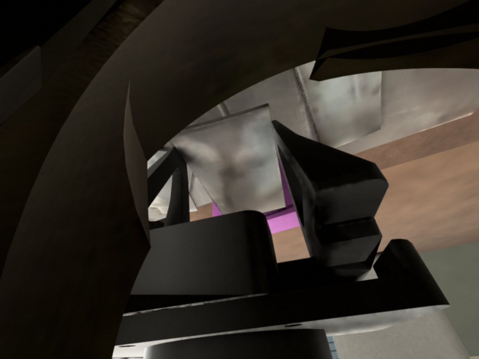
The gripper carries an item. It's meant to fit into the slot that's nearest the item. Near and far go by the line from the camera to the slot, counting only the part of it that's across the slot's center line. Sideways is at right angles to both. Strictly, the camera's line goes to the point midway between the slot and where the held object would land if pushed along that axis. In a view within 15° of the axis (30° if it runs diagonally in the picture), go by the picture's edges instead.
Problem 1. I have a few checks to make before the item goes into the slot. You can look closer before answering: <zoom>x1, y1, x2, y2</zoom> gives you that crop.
<zoom>100, 30, 340, 270</zoom>
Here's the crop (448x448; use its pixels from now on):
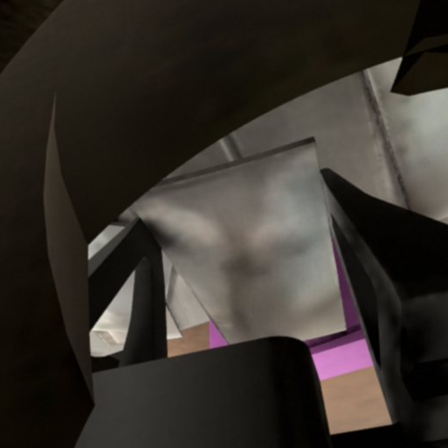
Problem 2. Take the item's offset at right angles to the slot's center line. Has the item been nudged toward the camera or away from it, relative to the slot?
Toward it
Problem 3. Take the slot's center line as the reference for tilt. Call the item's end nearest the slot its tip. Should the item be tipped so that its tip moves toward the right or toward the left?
Its tip should move toward the right.
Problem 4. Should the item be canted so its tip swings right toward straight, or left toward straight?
Right
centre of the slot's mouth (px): (307, 344)
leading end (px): (288, 340)
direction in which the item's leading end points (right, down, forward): [0.25, 0.58, 0.78]
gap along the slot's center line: 18.0 mm
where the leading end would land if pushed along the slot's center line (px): (301, 353)
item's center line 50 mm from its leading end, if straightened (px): (242, 295)
